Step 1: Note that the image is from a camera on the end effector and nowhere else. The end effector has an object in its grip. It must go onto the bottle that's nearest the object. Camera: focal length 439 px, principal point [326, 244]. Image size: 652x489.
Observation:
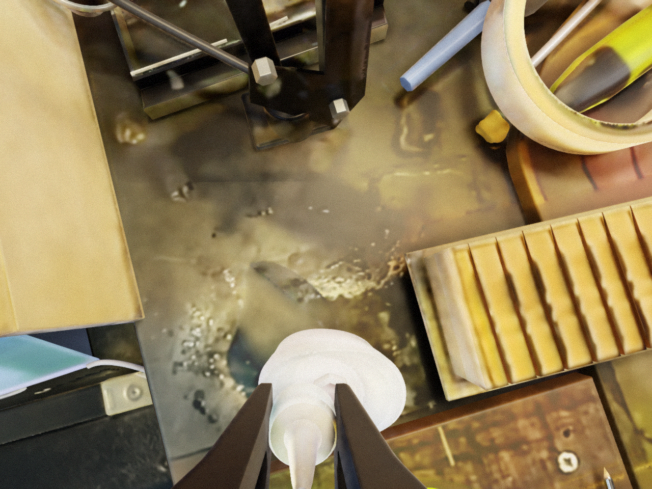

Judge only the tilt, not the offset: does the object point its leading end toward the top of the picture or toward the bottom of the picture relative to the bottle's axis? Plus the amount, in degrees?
up, 6°
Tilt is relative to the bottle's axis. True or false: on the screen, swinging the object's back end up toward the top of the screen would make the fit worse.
False
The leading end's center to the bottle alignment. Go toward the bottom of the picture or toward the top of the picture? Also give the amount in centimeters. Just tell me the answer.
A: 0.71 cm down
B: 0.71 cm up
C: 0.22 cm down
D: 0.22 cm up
D
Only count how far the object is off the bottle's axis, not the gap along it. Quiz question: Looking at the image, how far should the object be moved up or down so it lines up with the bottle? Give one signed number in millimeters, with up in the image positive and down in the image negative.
+2.2 mm
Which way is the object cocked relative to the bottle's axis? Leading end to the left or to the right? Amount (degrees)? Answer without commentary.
left, 2°
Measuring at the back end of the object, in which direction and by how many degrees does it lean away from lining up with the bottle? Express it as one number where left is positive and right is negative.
-2°
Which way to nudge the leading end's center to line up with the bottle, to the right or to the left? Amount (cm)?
right, 0.73 cm
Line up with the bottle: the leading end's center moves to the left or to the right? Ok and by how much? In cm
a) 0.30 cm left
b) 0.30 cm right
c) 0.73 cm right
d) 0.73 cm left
c
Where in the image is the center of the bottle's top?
[331, 401]
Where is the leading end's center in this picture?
[303, 416]
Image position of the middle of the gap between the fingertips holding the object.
[303, 402]
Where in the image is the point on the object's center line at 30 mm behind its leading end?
[302, 478]
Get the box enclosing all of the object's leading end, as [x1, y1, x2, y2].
[270, 383, 336, 449]
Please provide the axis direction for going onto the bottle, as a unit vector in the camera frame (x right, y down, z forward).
[-0.01, 0.13, 0.99]
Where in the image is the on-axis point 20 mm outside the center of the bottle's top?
[334, 422]
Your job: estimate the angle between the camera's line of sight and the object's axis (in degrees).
20°
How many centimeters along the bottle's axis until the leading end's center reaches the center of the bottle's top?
Unclear from nearly end-on: about 0.30 to 1.60 cm. A look from the side would settle it.
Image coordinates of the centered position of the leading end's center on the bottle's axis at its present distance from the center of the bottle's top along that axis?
[332, 406]
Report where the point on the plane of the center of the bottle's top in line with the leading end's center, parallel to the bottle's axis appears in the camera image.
[304, 410]
